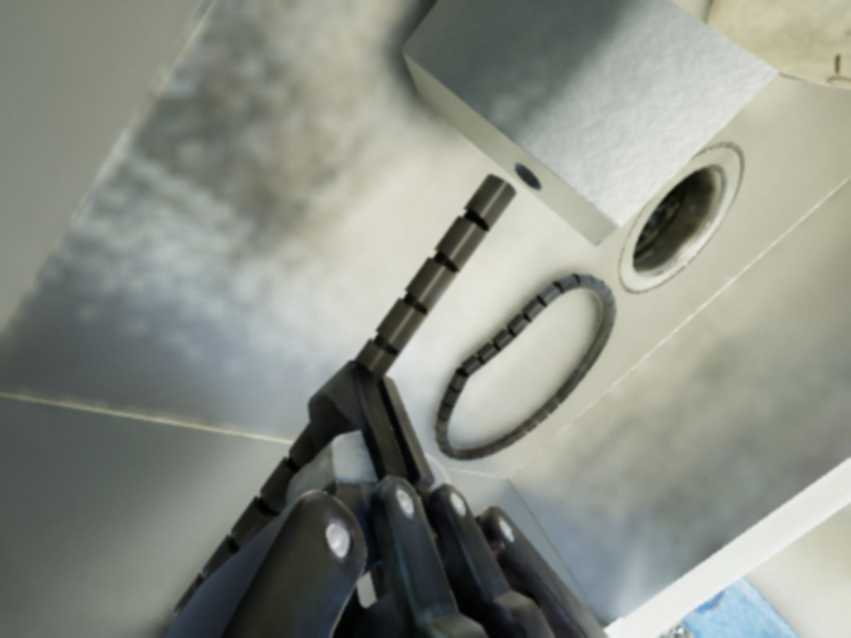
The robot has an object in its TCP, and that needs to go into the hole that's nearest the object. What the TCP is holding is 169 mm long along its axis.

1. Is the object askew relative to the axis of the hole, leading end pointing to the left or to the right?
Left

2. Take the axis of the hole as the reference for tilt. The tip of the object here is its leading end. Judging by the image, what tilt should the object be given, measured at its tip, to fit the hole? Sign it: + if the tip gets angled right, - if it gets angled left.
6°

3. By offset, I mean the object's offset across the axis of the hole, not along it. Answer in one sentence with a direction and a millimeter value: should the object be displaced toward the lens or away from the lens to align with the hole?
It should be displaced 5 mm away from the lens.

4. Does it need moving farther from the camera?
Yes.

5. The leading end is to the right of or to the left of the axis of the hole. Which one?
Left

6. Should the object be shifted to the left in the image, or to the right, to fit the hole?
It should be shifted to the right.

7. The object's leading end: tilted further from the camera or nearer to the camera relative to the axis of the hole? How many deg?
Further, 9°

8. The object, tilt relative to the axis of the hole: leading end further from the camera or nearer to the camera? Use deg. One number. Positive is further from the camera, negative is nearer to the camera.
9
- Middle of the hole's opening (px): [527, 177]
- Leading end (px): [503, 182]
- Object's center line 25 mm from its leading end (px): [455, 248]
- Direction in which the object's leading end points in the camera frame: [0.59, -0.81, -0.03]
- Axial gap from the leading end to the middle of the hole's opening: 7 mm
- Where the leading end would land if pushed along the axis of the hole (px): [520, 163]
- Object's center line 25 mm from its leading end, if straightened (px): [448, 244]
